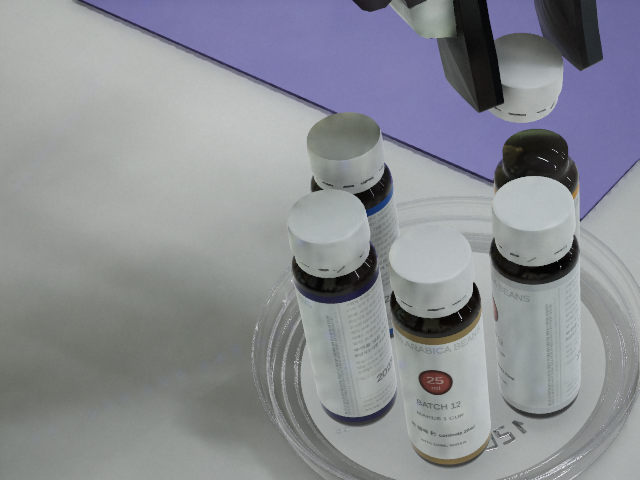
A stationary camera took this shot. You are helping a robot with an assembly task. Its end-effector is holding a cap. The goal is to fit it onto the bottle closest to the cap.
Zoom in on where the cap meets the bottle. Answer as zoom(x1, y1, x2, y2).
zoom(440, 30, 630, 220)
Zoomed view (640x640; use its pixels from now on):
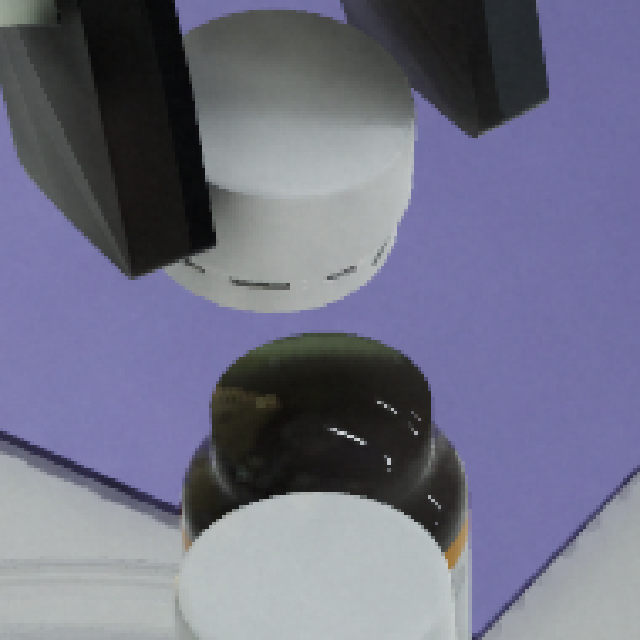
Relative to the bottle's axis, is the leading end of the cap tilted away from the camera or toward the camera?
Away
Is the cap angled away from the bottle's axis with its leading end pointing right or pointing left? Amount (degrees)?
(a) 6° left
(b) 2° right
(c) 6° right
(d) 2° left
a
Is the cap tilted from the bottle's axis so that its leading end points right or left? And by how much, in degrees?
Left, 6°
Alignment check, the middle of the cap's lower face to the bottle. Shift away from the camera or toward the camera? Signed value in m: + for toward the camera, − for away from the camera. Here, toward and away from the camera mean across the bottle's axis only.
+0.0019
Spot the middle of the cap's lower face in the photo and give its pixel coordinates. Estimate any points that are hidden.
(267, 219)
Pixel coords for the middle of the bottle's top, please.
(320, 403)
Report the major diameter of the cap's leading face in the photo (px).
258 px
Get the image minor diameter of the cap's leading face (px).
185 px
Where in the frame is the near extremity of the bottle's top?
(323, 477)
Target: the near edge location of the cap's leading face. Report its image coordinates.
(269, 314)
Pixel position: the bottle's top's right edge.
(432, 398)
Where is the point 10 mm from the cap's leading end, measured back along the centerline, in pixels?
(276, 131)
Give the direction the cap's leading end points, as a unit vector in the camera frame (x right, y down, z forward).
[0.04, 0.61, 0.79]
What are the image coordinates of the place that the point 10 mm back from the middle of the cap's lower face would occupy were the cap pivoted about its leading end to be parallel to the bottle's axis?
(263, 120)
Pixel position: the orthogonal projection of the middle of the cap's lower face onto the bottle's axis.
(314, 231)
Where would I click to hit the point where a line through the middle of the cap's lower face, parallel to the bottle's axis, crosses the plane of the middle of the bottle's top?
(275, 390)
